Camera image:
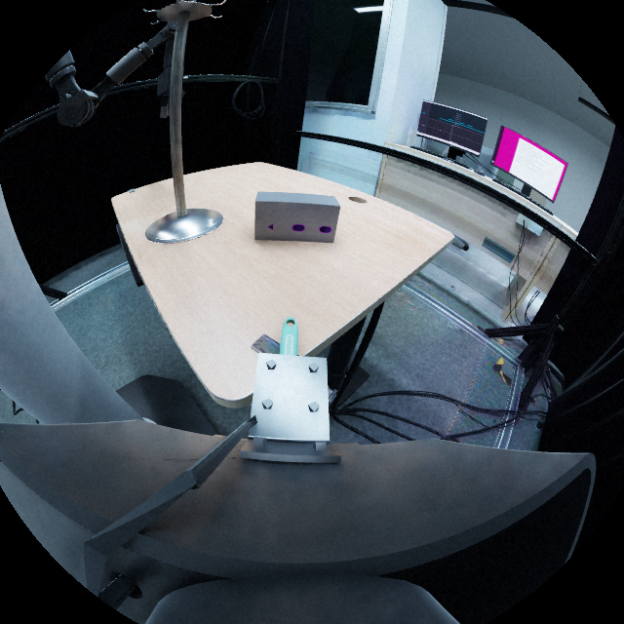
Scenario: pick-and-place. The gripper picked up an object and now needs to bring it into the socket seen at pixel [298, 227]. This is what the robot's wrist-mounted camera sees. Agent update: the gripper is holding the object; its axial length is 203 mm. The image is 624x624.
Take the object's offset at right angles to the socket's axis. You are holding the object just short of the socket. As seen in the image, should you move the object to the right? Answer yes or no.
Yes
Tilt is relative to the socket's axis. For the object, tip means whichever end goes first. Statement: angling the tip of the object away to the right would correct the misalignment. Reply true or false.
false
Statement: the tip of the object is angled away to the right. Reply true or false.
true
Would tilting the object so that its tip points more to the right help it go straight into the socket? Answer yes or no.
no
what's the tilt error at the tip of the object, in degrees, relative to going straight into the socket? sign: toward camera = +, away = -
+7.6°
